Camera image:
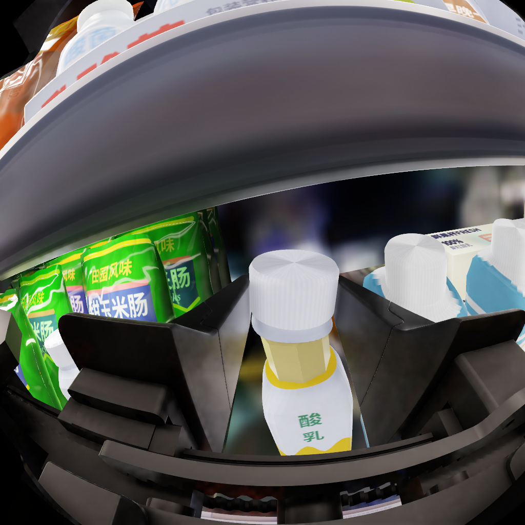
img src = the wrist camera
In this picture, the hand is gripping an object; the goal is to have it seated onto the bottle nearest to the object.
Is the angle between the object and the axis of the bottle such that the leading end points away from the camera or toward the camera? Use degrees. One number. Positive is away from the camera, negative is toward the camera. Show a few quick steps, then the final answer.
Leading end at [291, 317]
20 mm back along its center line: [293, 277]
If it were straight, that would be at [283, 277]
The difference has a component of 0.8 px toward the camera
At about 0.93 px/mm, that's 0.8 / 0.93 = 0.9 mm
Its upper end leans asin(0.9 / 20) = 3° that way, so its leading end points away from the camera
So: 3
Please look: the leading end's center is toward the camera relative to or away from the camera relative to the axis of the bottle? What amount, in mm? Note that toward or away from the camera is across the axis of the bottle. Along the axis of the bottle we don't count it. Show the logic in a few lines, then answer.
Leading end at [291, 317], bottle at [292, 325]
Gap along the axis ≈ 4.3 mm
Pushed straight on, it lands at [293, 325]
Its miss has a component of 0.1 px away from the camera
Scale that way ≈ 1.2 px/mm
Offset = 0.1 / 1.2 = 0.1 mm
So: Away, 0.1 mm
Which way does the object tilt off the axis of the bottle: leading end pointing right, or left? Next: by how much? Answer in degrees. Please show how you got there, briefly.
Leading end at [291, 317]
20 mm back along its center line: [293, 277]
If it were straight, that would be at [283, 277]
The difference has a component of 10.4 px right
At about 2.41 px/mm, that's 10.4 / 2.41 = 4.3 mm
Its upper end leans asin(4.3 / 20) = 12° that way, so its leading end points left
So: Left, 12°
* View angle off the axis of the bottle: 56°
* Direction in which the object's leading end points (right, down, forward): [0.01, 0.93, 0.36]
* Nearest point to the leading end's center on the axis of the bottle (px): [291, 317]
